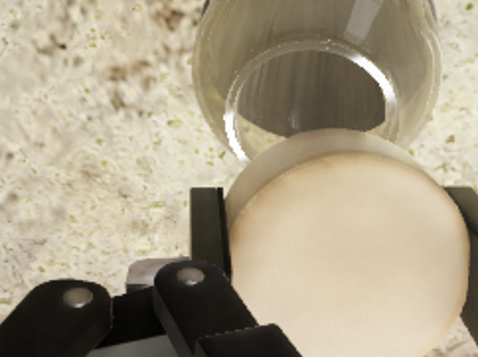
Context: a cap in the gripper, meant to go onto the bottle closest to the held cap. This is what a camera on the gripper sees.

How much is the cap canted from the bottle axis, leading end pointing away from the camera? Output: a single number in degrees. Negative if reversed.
13.4

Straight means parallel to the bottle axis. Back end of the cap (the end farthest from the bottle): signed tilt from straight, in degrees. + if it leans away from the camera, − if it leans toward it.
-13.4°

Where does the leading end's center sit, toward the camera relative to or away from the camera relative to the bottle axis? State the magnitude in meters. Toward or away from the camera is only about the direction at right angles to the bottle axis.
away, 0.0181 m

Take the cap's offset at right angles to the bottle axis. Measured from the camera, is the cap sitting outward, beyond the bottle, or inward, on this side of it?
Outward

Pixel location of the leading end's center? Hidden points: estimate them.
[327, 233]

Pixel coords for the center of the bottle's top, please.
[309, 121]

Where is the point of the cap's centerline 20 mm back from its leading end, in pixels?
[346, 273]

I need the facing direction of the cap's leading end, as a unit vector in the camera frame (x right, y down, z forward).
[0.02, -0.22, 0.97]

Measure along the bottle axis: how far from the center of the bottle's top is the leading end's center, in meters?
0.0191 m

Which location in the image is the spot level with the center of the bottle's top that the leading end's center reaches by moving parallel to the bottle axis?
[328, 186]

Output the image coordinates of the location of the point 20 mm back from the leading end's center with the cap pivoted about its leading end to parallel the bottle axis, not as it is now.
[327, 292]

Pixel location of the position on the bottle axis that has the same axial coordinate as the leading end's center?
[307, 162]

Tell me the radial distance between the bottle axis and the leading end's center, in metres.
0.0187 m
